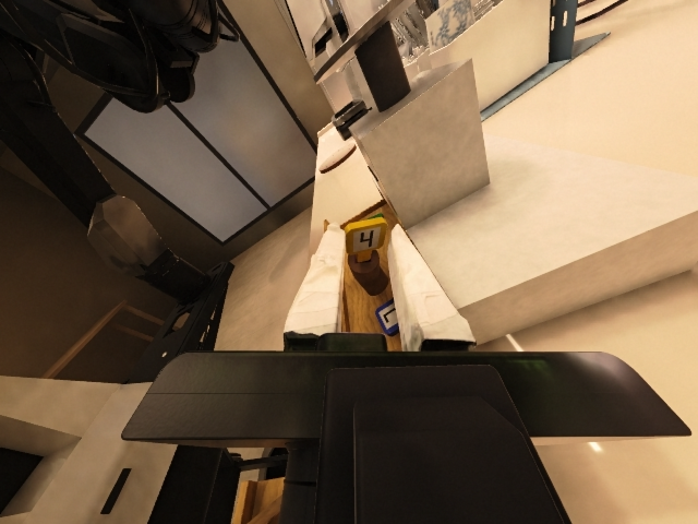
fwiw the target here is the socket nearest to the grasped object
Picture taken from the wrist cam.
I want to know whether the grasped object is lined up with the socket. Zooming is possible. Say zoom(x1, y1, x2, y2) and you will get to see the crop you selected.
zoom(300, 190, 410, 300)
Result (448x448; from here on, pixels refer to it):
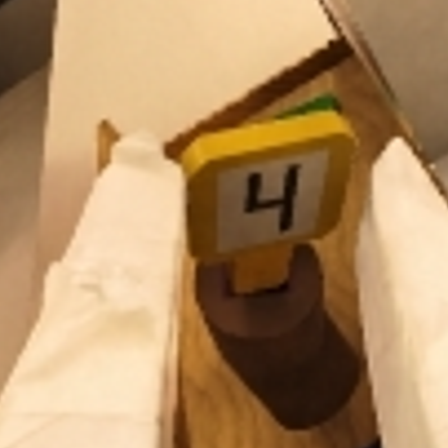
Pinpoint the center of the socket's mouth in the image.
[257, 277]
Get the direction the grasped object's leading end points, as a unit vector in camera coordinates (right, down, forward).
[0.00, 0.55, 0.84]
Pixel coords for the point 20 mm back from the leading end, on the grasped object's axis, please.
[262, 216]
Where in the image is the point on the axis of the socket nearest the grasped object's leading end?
[256, 273]
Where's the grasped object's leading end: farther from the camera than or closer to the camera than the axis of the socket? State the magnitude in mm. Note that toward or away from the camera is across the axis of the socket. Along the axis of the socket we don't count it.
2.2 mm closer
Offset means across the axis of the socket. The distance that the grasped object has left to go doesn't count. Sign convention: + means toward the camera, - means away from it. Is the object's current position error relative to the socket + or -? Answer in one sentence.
The error is +.
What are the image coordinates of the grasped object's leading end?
[256, 284]
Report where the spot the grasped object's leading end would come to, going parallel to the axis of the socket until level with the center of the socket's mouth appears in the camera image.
[257, 288]
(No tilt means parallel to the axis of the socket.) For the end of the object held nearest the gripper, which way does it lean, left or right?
right
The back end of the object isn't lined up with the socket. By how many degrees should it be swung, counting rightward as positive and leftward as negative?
-10°
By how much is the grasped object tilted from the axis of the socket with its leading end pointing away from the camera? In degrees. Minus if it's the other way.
-9
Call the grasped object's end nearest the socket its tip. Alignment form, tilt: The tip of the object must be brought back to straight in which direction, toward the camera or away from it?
The tip must be brought back 9° away from the camera.
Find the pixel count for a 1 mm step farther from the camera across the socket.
4.9
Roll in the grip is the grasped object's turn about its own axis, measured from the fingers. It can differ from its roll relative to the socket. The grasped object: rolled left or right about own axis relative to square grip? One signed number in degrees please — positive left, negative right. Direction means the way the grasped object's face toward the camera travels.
-16
